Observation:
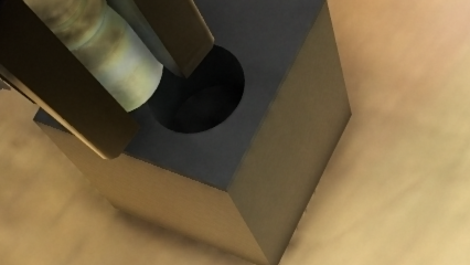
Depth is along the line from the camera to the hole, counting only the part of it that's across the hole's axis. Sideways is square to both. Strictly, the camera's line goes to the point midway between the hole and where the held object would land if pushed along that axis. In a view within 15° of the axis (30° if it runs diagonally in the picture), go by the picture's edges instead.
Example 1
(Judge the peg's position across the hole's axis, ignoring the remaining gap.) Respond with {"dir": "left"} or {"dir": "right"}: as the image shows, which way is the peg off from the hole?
{"dir": "left"}
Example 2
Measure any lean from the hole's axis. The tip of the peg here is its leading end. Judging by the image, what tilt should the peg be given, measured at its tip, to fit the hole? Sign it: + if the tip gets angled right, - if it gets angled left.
-6°
